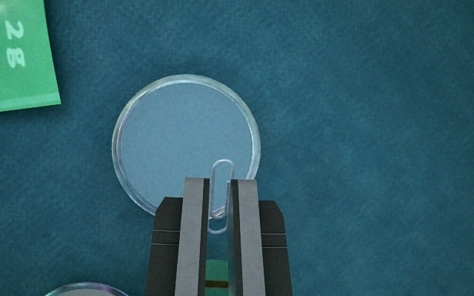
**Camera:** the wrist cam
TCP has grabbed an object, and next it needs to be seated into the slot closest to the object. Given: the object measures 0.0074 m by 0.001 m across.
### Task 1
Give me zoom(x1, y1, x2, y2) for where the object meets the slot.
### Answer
zoom(120, 96, 320, 296)
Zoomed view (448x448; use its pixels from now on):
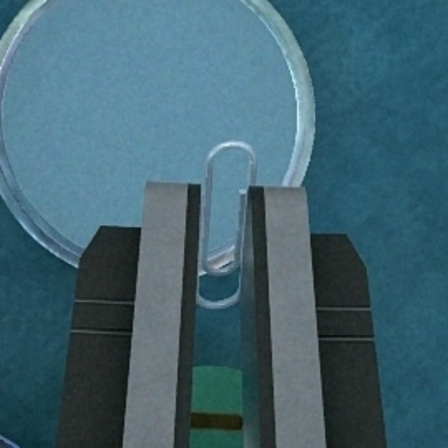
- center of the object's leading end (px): (217, 307)
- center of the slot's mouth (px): (212, 421)
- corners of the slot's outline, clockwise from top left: (182, 412), (243, 415), (243, 430), (181, 427)
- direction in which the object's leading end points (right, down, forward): [-0.07, 0.80, 0.60]
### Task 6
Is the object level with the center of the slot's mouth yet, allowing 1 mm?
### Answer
no
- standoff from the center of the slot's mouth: 27.6 mm
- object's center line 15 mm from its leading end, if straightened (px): (224, 219)
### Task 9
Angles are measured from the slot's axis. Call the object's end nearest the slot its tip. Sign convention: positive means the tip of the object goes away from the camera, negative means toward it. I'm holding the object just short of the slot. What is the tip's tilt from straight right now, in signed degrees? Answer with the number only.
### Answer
2
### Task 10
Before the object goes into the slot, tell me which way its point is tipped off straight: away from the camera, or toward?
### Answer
Away
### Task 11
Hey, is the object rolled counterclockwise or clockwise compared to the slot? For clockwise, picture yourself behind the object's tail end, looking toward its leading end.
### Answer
counterclockwise
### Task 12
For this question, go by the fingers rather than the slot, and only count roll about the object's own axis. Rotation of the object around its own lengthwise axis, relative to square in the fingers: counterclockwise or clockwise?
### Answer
counterclockwise
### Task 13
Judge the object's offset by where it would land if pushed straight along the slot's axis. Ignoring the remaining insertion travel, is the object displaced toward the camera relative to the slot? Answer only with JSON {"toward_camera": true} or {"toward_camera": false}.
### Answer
{"toward_camera": true}
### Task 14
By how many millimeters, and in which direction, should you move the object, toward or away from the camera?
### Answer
5.2 mm away from the camera
